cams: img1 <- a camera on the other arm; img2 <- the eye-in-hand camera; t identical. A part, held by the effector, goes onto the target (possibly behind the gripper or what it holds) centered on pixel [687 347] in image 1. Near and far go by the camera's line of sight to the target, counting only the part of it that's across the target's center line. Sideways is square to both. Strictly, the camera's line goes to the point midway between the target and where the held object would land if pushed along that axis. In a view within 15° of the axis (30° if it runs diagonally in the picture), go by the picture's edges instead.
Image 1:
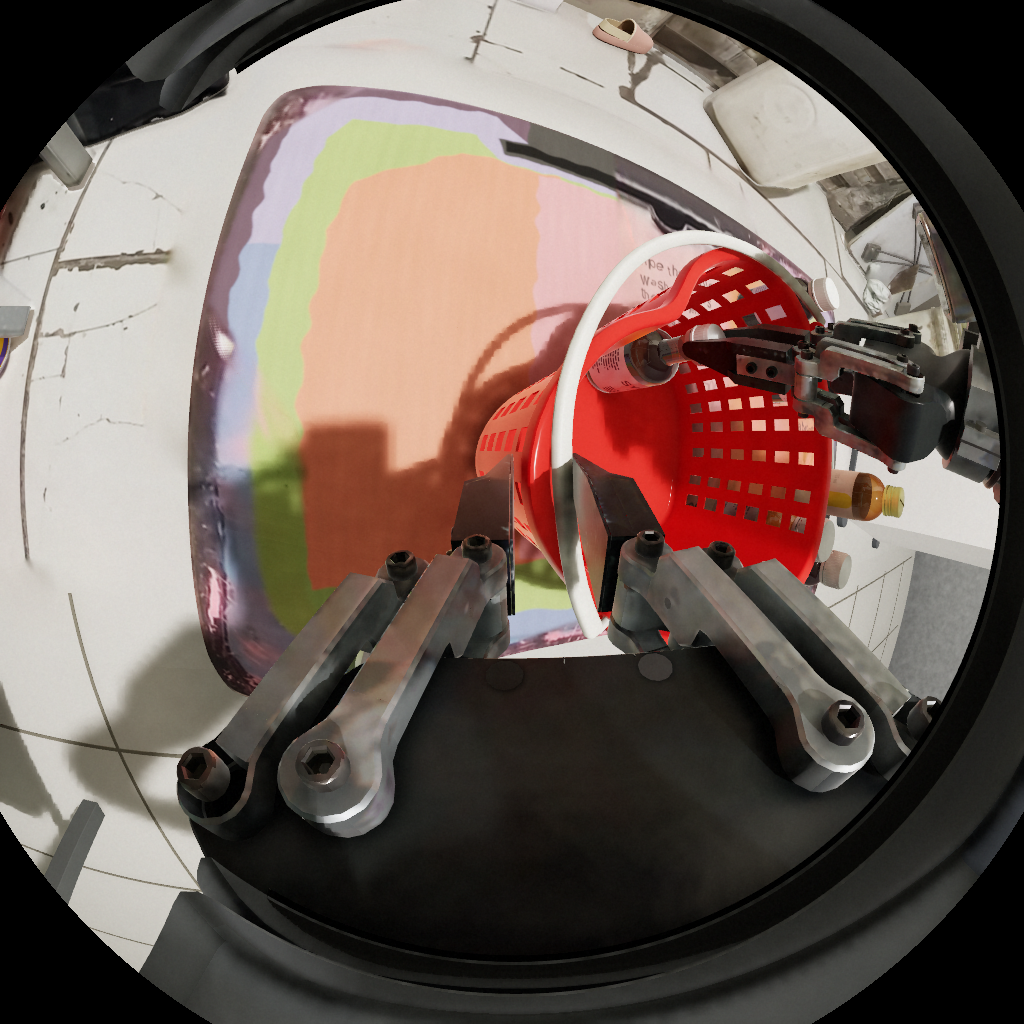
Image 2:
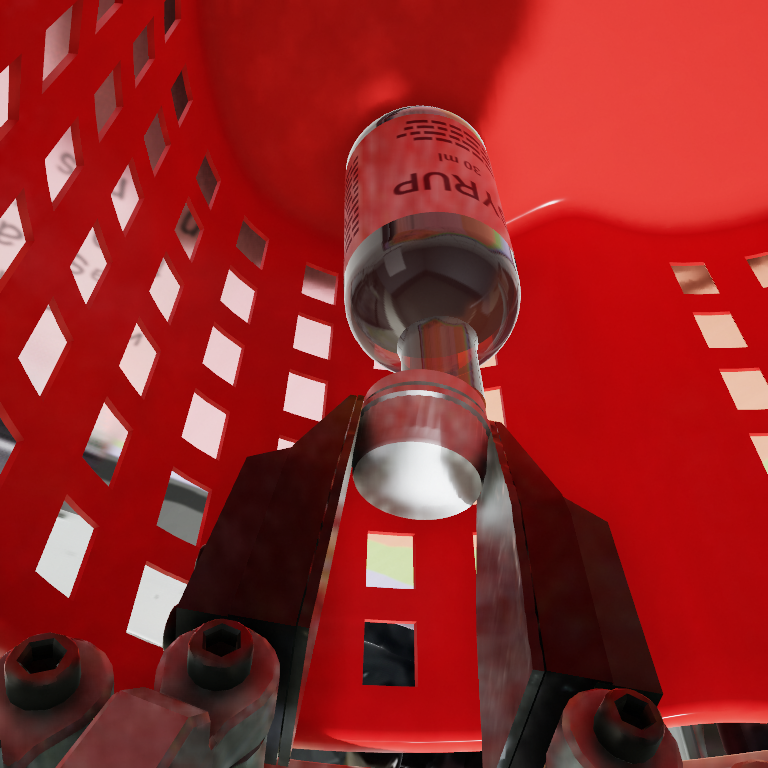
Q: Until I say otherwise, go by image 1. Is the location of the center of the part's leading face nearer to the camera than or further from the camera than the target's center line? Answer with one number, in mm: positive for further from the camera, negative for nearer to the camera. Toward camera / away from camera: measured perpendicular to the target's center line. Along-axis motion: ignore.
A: 4.4
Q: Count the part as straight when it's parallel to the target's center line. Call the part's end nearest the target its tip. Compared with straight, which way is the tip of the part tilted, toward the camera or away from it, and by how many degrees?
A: Toward the camera, 8°
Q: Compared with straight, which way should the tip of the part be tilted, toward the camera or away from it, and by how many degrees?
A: Away from the camera, 8°
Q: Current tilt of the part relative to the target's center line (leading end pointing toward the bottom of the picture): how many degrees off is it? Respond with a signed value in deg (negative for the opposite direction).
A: 1
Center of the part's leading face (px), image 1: (695, 347)
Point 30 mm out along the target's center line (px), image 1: (729, 338)
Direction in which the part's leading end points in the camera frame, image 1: [-0.48, -0.07, 0.87]
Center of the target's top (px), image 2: (444, 409)
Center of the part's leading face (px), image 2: (424, 412)
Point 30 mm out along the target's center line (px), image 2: (462, 563)
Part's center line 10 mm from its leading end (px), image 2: (419, 457)
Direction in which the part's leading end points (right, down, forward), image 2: [0.11, -0.71, 0.70]
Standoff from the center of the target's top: 2.4 mm
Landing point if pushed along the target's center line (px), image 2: (423, 401)
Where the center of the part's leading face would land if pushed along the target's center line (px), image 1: (692, 348)
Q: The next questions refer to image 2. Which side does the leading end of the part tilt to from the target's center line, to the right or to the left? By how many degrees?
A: 8° right
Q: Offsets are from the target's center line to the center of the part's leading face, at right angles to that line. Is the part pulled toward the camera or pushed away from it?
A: pulled
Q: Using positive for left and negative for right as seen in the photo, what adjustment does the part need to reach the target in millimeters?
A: -3.6 mm
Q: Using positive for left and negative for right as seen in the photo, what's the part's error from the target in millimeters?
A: +3.6 mm
